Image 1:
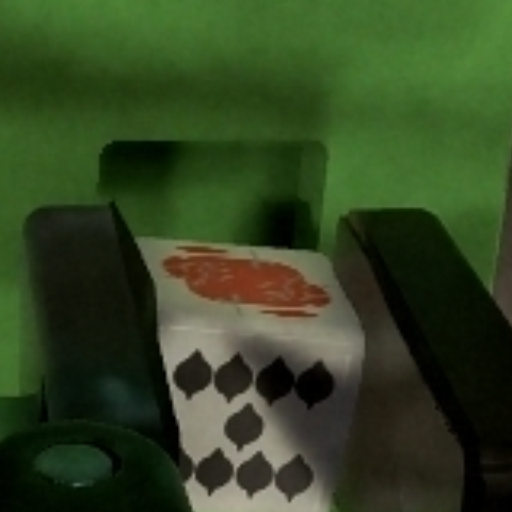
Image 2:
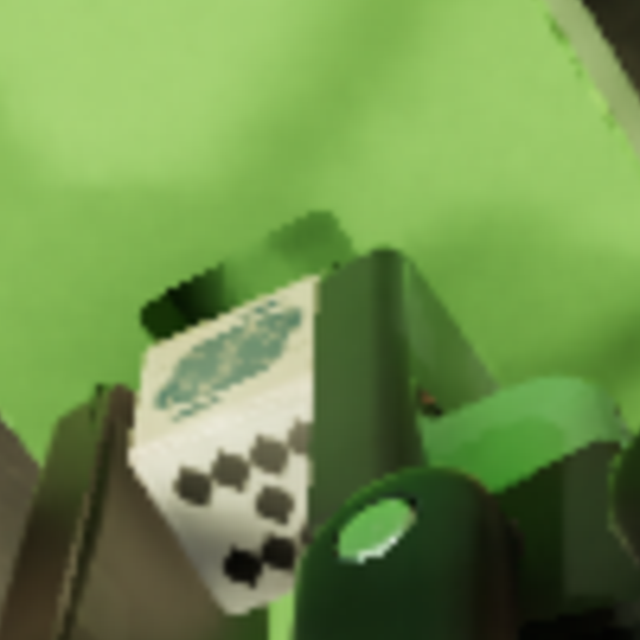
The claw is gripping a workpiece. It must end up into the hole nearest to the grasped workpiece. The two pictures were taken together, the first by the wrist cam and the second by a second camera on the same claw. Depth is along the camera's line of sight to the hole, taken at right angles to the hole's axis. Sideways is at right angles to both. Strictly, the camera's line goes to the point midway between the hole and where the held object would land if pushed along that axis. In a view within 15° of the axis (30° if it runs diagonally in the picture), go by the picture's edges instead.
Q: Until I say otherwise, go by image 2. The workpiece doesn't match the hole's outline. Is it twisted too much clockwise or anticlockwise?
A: clockwise
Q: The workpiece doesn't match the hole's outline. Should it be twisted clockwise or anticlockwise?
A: anticlockwise
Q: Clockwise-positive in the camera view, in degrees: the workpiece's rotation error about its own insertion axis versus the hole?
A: 6°
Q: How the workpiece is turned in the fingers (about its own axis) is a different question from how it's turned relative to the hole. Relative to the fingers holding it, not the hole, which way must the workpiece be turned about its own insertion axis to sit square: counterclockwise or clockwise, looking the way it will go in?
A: Counterclockwise
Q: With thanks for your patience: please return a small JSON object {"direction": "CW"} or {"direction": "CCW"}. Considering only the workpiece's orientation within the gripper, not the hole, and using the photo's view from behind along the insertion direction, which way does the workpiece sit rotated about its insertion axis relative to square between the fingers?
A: {"direction": "CW"}
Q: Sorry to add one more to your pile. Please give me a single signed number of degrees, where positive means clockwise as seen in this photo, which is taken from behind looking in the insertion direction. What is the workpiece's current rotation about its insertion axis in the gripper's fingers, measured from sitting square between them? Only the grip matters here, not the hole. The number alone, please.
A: 5
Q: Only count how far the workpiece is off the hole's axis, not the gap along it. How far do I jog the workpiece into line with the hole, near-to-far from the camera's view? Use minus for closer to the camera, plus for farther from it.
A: +2.7 mm
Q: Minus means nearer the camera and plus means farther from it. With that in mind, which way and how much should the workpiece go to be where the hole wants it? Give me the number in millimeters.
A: +2.7 mm
